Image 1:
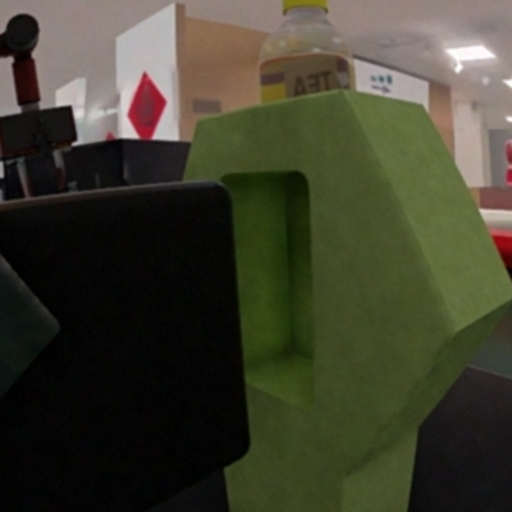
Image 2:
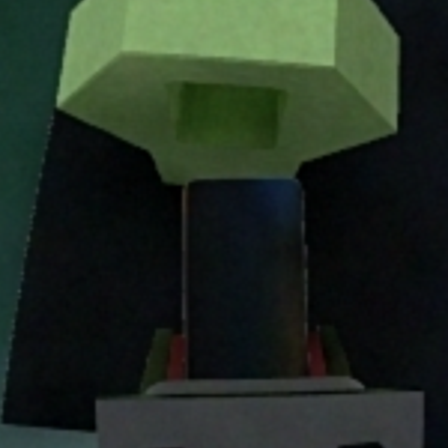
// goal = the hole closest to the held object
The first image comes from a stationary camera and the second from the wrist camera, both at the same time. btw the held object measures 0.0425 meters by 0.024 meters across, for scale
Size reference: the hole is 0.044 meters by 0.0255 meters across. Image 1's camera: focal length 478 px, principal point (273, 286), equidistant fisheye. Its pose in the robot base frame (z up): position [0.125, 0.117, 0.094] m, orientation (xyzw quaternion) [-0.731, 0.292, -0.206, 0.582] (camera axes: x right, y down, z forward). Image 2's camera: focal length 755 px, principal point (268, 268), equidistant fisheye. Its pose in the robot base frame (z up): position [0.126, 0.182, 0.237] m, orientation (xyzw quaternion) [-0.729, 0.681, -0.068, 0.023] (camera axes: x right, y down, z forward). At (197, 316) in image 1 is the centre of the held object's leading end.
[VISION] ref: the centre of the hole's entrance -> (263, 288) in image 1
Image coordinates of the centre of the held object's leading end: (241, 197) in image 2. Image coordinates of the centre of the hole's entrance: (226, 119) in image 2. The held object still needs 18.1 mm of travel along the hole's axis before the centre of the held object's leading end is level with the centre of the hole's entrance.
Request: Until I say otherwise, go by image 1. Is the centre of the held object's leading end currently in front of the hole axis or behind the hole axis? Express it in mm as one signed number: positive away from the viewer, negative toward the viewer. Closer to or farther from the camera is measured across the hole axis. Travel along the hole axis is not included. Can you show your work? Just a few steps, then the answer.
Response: Image 1: leading end at (197, 316), hole at (263, 288)
Image 2: leading end at (241, 197), hole at (226, 119)
Let g be the gap along the axis, d the offset away from image 1's camera, and s the offset downward in image 1
s ≈ 1.8 mm
In image 1 it looks 11.3 mm out along the axis: 0.78 g + 0.62 d - 0.01 s = 11.3
In image 2 it looks 4.9 mm across the axis (right is positive): -0.94 d + 0.33 s = 4.9
Solving: g = 18.2 mm, d = -4.6 mm
Answer: -4.6
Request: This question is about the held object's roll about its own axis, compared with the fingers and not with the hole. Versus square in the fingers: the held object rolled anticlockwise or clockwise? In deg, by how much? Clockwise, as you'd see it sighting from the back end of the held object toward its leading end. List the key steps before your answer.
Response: Across its leading end, its midline runs from (186, 184) to (210, 430)
Square in the fingers, that would run from (186, 184) to (211, 430)
So it's rolled about 0°
Answer: 0°
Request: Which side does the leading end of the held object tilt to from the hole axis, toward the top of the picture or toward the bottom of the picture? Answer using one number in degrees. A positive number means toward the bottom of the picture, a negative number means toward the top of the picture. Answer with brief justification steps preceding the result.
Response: Leading end at (197, 316)
20 mm back along its center line: (85, 351)
If it were straight, that would be at (80, 347)
The difference has a component of 4.2 px toward the bottom of the picture
At about 7.25 px/mm, that's 4.2 / 7.25 = 0.6 mm
Its back end leans asin(0.6 / 20) = 2° that way, so its leading end points toward the top of the picture
Answer: -2
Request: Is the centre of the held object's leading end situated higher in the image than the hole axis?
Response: No
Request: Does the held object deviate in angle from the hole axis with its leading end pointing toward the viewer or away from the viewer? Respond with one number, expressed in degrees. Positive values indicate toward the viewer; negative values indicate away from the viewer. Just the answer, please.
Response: -5
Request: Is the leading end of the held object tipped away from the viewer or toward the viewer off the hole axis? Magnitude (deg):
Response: Away, 5°
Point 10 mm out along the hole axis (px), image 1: (220, 299)
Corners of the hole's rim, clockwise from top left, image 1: (217, 174), (308, 169), (314, 414), (231, 376)
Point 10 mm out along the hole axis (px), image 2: (222, 160)
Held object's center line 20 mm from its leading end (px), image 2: (243, 286)
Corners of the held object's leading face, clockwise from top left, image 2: (184, 175), (301, 173), (286, 214), (194, 216)
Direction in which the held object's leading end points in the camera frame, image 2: [-0.02, -0.99, 0.12]
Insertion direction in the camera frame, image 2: [0.06, -0.99, 0.13]
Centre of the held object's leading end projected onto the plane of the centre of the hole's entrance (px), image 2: (247, 120)
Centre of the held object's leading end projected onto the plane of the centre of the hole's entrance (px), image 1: (281, 294)
